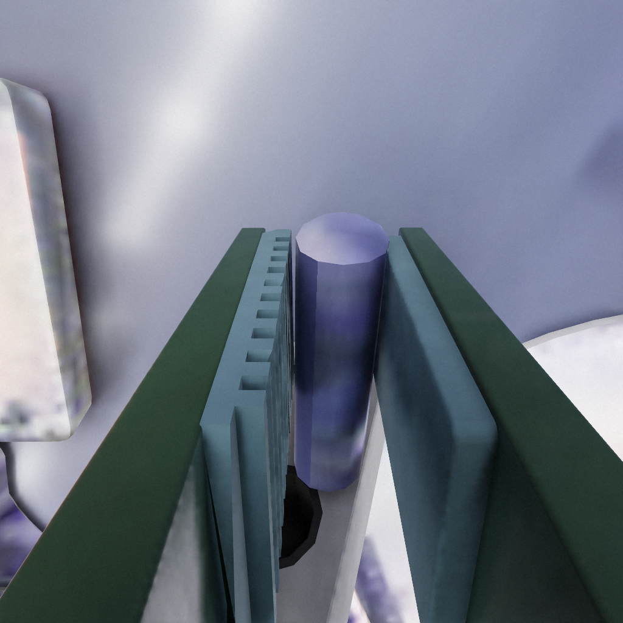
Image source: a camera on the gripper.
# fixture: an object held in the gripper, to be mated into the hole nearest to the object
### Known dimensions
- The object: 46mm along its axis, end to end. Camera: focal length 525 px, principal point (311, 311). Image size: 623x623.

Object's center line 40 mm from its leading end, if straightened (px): (306, 295)
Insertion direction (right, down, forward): [0.09, 0.74, 0.66]
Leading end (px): (328, 465)

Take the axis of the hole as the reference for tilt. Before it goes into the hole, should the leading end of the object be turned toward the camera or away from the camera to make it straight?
away

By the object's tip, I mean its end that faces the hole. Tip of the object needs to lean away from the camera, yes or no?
Yes

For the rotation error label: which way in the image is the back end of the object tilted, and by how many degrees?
Right, 8°

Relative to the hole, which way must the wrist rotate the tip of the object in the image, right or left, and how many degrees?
Right, 8 degrees
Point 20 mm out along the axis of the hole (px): (252, 453)

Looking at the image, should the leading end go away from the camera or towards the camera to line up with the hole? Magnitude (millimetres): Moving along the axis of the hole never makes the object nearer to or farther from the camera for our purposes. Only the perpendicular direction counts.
Towards, 1 mm

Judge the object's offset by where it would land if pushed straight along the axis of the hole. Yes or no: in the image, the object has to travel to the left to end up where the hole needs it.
Yes
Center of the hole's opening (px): (270, 513)
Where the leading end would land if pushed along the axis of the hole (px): (331, 495)

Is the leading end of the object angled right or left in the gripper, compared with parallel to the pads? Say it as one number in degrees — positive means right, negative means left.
-1
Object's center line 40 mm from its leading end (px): (338, 270)
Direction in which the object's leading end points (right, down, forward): [-0.02, 0.83, 0.56]
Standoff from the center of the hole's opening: 10 mm
